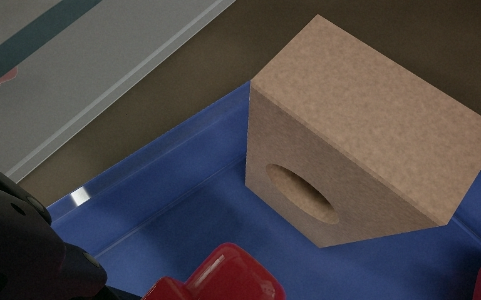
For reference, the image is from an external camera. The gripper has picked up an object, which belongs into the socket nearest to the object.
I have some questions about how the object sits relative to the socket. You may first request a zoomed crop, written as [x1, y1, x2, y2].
[220, 70, 450, 300]
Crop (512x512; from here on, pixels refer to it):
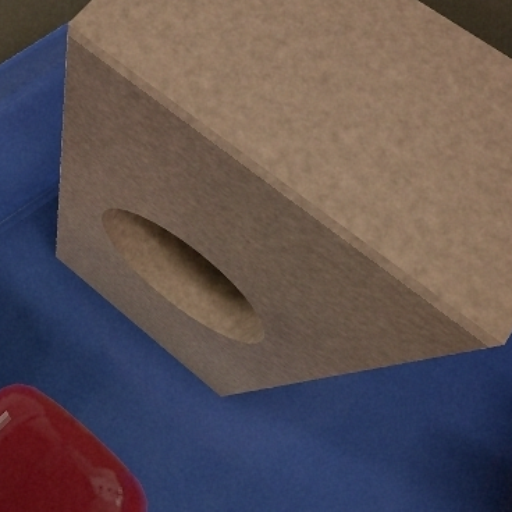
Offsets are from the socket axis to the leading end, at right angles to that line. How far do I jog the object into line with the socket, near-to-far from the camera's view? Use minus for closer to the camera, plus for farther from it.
+6.6 mm
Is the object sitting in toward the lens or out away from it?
in
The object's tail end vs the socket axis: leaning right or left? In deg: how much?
0°
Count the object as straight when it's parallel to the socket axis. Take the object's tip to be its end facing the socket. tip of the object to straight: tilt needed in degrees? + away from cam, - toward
-2°
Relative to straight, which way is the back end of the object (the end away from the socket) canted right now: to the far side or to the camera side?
Camera side
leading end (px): (86, 432)
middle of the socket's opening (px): (177, 276)
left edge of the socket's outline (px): (101, 215)
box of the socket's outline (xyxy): [101, 208, 264, 343]
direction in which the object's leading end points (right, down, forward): [0.65, -0.70, 0.29]
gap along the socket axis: 28.1 mm
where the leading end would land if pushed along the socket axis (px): (205, 283)
